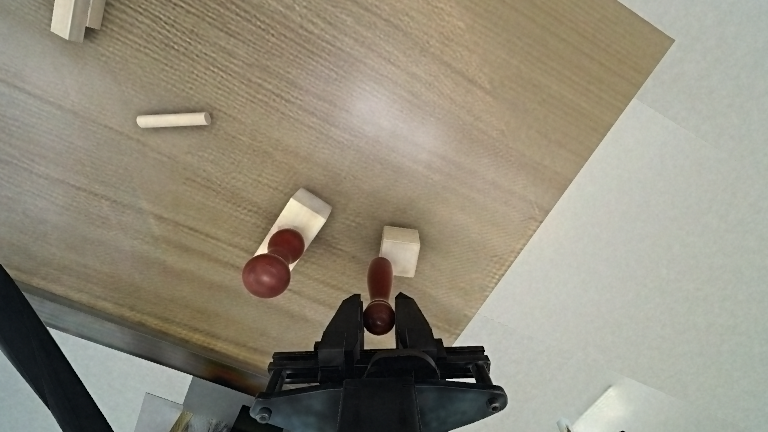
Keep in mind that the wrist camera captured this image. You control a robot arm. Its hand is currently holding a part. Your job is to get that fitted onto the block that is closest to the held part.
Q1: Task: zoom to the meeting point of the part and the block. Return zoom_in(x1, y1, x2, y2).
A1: zoom_in(290, 220, 440, 370)
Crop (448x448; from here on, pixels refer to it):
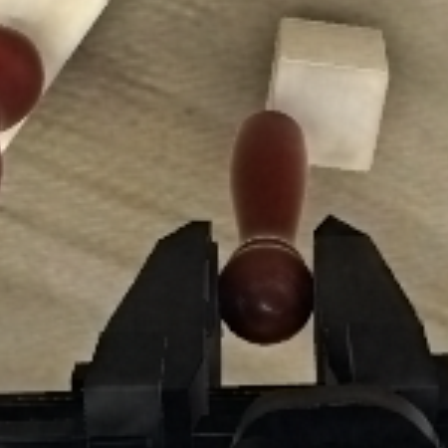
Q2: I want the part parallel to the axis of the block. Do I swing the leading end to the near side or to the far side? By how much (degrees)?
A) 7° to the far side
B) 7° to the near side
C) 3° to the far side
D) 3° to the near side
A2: D
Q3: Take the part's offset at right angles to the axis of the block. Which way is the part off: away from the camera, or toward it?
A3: away
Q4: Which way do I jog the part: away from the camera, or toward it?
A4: toward
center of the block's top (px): (325, 118)
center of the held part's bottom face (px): (269, 141)
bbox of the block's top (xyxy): [262, 59, 390, 174]
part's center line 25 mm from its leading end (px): (268, 190)
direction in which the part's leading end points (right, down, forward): [0.00, -0.29, 0.96]
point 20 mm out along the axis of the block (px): (329, 159)
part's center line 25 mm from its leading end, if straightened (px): (269, 196)
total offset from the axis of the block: 15.1 mm
